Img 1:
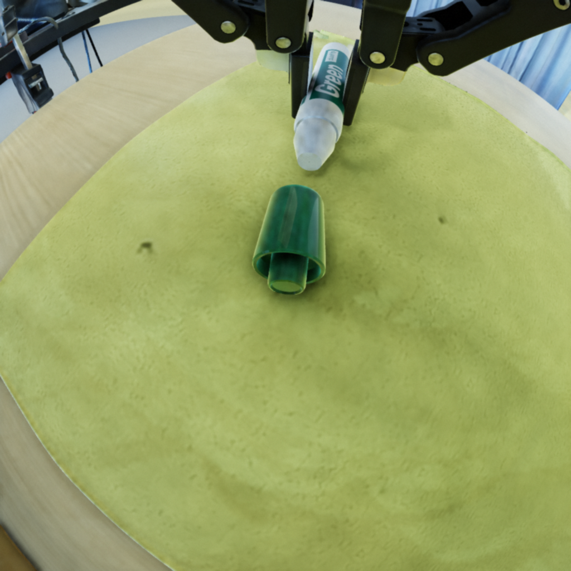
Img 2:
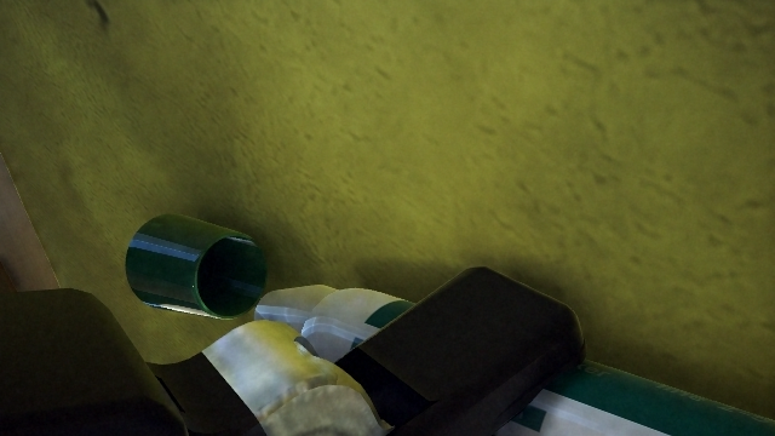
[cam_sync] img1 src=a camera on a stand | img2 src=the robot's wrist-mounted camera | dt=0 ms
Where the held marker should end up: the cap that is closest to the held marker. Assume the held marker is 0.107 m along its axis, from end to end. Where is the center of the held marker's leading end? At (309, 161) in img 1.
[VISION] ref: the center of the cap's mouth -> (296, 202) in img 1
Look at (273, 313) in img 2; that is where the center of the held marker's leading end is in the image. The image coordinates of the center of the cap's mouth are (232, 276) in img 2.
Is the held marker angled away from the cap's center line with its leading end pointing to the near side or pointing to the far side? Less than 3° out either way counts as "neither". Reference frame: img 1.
neither
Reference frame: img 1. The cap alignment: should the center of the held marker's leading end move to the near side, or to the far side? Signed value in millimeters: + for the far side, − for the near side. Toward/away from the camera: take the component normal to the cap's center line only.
4
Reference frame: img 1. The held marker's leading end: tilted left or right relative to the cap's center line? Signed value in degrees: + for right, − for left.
-5
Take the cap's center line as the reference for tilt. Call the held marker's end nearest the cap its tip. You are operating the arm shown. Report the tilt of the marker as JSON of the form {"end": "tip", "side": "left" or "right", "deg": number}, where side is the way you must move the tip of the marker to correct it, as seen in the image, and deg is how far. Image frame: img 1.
{"end": "tip", "side": "right", "deg": 5}
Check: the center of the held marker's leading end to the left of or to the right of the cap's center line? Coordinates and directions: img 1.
Right
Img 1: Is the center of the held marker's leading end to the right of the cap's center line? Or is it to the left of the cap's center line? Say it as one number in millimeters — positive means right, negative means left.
3
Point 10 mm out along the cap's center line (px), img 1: (299, 179)
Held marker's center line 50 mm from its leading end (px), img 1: (326, 93)
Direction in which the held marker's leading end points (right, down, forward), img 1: [-0.20, 0.90, -0.39]
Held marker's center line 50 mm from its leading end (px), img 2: (514, 409)
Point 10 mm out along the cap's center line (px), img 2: (264, 283)
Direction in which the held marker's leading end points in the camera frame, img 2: [-0.70, -0.17, 0.69]
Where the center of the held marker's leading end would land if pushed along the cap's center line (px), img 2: (223, 299)
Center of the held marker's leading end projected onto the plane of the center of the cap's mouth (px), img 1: (306, 195)
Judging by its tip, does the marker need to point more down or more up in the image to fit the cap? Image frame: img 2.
down
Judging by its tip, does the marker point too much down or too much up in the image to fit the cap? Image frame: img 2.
up
